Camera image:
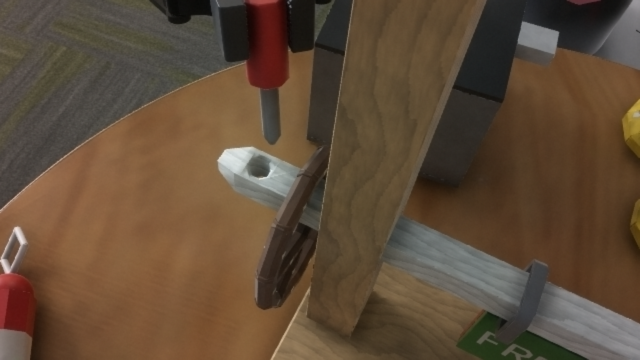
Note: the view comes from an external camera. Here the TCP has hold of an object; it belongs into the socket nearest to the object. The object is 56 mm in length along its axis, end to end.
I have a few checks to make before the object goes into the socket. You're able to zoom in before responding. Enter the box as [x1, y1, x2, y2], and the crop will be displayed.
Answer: [210, 70, 350, 210]
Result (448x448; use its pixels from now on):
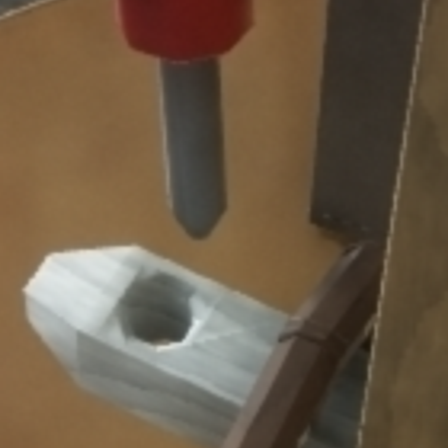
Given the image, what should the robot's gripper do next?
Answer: Tilt the object's rear end 3 degrees right and 16 degrees towards the camera, pivoting on its leading end. Move the object 4.4 mm left and 9.2 mm towards the camera. Then slide it straight in.
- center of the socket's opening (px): [161, 312]
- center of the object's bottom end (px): [200, 233]
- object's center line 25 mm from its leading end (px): [187, 44]
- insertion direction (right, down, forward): [-0.07, 0.52, 0.85]
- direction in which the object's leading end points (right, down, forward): [0.00, 0.74, 0.68]
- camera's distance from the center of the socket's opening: 21.2 cm
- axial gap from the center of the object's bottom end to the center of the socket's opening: 1.8 mm
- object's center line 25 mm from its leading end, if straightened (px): [200, 91]
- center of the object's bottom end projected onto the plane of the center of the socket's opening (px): [200, 243]
